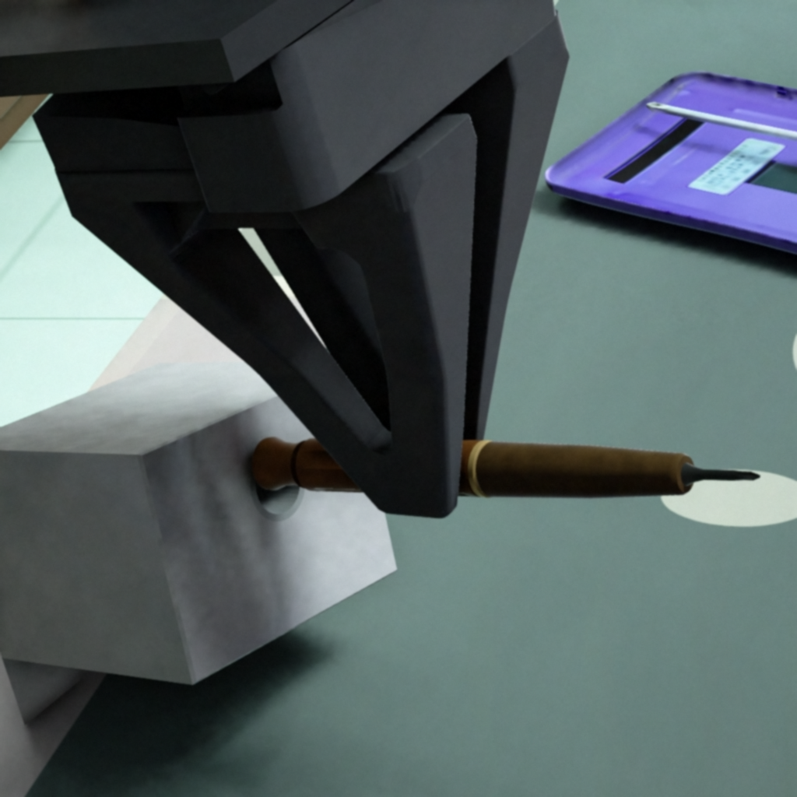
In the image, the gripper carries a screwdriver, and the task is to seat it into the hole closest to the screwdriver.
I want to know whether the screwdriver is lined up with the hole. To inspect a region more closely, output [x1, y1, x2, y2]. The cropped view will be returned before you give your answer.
[180, 360, 360, 540]
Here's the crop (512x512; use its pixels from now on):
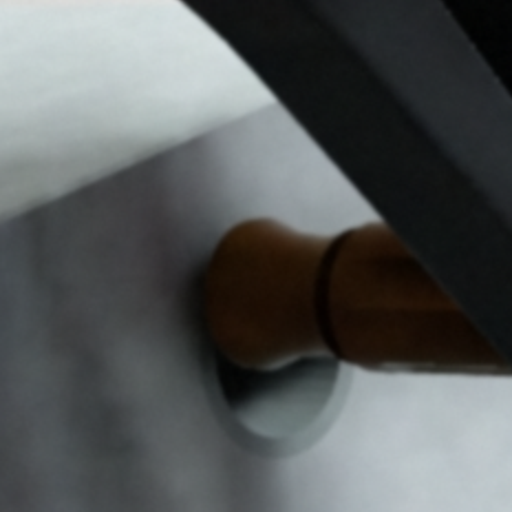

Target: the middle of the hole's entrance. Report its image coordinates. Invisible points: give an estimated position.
[279, 349]

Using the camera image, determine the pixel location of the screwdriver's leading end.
[248, 293]

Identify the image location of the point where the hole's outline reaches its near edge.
[215, 347]

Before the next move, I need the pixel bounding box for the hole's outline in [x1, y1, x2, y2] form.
[215, 261, 341, 437]

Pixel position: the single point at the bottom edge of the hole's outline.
[275, 437]

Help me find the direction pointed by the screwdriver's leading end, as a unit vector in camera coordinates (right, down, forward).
[-0.80, 0.00, 0.60]

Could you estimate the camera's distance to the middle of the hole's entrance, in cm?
38.4 cm

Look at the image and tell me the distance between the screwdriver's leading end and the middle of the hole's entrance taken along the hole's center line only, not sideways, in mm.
1.4 mm

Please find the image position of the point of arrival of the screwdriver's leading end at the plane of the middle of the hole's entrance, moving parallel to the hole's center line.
[233, 292]

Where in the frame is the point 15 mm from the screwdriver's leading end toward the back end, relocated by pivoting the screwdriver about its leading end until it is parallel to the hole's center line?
[418, 298]

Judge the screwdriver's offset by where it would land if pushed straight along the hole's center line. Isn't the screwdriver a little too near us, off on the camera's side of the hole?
Yes

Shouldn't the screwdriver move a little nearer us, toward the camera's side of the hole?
No

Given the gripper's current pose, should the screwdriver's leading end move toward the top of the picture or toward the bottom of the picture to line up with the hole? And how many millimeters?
down, 3.5 mm

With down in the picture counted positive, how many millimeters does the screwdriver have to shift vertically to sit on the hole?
3.5 mm

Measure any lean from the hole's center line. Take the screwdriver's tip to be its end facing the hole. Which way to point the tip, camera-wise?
Away from the camera.

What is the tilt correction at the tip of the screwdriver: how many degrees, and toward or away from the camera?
5° away from the camera
